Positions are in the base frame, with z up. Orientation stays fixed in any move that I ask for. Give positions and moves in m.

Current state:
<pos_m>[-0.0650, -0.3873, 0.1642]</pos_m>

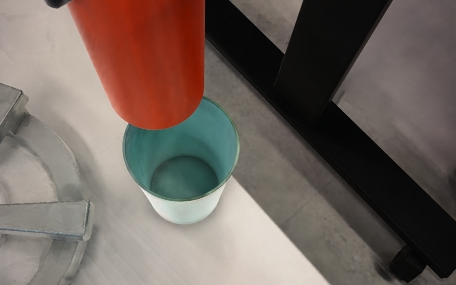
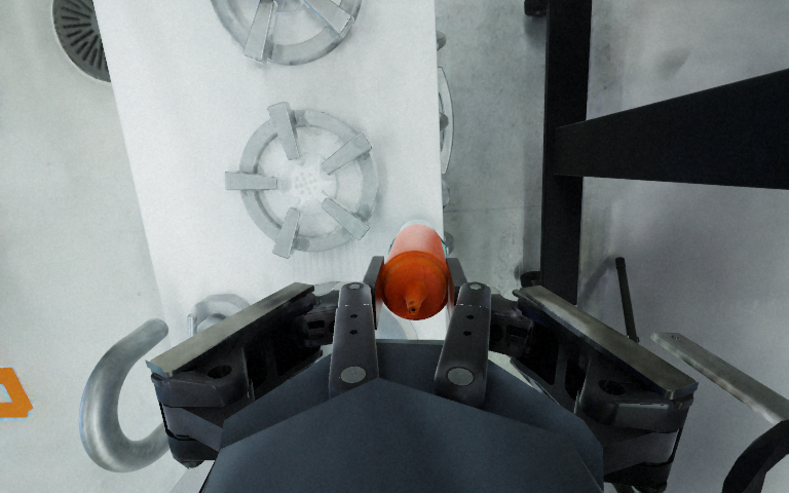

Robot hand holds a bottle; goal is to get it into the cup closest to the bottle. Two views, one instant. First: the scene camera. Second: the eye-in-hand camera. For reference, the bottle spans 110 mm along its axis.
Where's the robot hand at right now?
[-0.0650, -0.3873, 0.1642]
